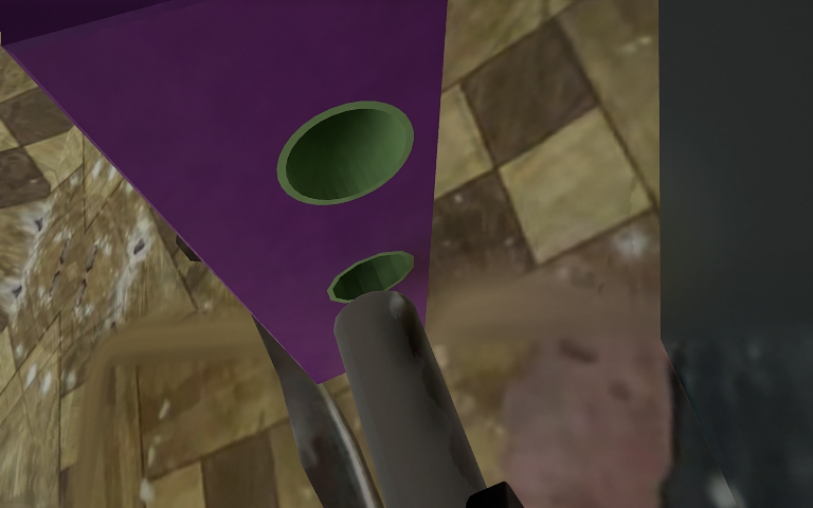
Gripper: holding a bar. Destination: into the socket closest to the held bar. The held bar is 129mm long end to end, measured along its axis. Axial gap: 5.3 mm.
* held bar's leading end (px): (367, 298)
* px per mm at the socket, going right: 4.0
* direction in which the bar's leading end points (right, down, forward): [-0.34, -0.83, 0.43]
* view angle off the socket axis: 66 degrees

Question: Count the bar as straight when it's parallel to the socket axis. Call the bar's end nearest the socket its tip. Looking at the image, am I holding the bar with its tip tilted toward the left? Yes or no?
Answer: No

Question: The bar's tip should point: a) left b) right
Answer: a
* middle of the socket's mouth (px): (372, 278)

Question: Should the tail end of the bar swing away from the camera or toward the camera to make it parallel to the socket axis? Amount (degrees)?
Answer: 1 degree away

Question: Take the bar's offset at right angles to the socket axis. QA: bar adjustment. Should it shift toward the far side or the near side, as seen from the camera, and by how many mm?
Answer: Far side, 2.6 mm

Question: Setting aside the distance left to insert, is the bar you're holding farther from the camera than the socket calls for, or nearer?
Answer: Nearer
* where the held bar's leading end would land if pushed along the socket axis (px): (359, 279)
